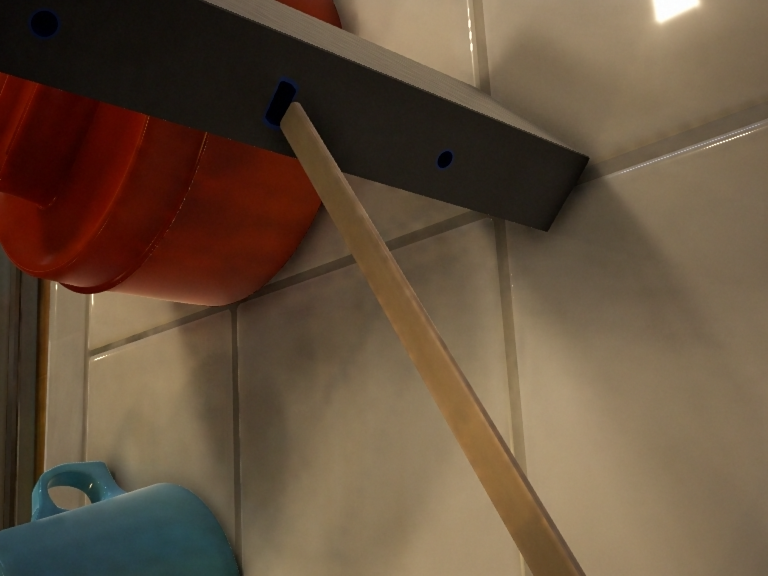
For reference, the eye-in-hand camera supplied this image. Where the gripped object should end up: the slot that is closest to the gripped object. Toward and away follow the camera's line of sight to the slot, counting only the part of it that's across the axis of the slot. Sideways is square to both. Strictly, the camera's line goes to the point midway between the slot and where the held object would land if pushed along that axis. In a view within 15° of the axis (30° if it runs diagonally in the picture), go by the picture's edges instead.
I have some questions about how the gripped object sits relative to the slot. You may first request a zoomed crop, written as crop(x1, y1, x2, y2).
crop(220, 50, 430, 260)
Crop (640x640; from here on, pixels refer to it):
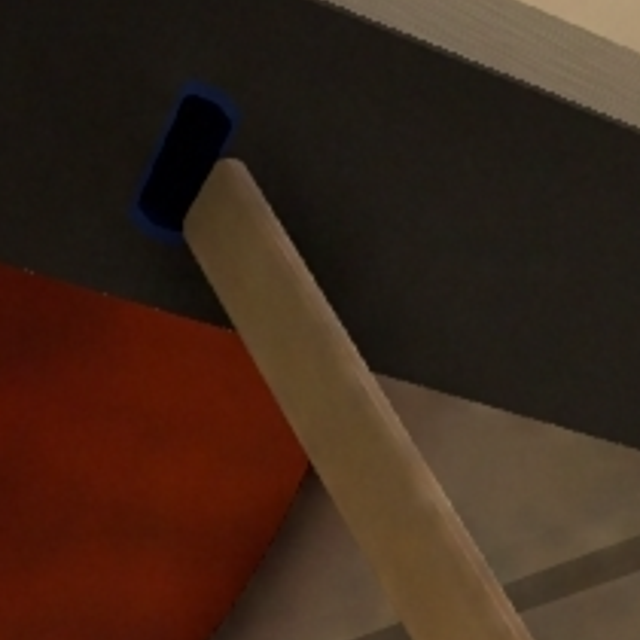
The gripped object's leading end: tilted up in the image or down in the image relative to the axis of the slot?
up
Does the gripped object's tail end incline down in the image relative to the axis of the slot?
yes
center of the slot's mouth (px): [185, 164]
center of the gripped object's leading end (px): [209, 193]
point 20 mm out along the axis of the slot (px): [367, 315]
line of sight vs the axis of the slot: 36°
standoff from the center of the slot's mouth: 3 mm
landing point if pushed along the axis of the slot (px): [183, 171]
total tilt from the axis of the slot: 13°
